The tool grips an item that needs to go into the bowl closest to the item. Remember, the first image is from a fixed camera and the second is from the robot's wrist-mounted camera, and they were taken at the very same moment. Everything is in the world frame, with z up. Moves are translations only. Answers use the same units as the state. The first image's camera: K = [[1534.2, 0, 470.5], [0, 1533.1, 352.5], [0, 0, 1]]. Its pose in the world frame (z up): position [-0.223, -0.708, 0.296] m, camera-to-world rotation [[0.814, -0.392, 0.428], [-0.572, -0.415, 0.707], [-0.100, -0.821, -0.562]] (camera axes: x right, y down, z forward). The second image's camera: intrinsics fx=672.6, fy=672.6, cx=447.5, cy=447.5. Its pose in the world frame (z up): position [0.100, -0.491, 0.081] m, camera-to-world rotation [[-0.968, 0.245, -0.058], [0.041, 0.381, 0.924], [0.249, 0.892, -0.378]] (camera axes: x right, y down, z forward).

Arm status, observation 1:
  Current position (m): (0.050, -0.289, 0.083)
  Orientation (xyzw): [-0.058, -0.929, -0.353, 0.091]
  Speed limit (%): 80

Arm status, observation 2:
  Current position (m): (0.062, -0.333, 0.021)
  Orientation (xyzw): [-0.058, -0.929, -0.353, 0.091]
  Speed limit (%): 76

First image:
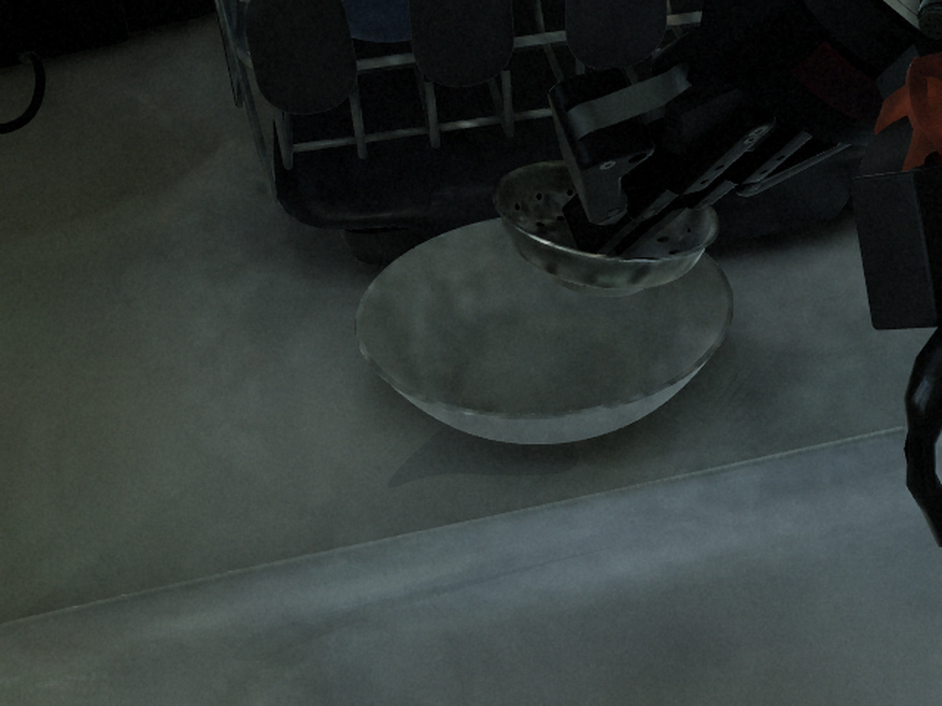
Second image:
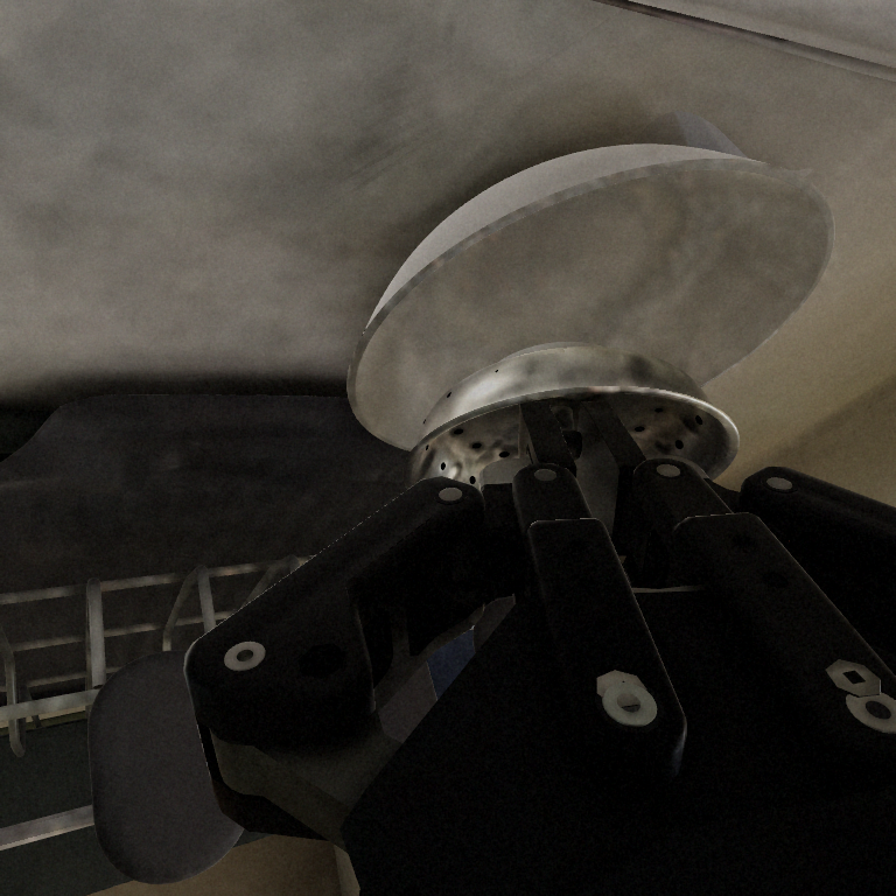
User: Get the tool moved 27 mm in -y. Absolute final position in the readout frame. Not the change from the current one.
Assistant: (0.062, -0.360, 0.021)
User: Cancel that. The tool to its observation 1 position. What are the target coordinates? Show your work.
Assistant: Now at (0.062, -0.333, 0.021)
Move by (-0.012, 0.044, 0.062)
x: 0.062 - 0.012 = 0.050
y: -0.333 + 0.044 = -0.289
z: 0.021 + 0.062 = 0.083
So: (0.050, -0.289, 0.083)
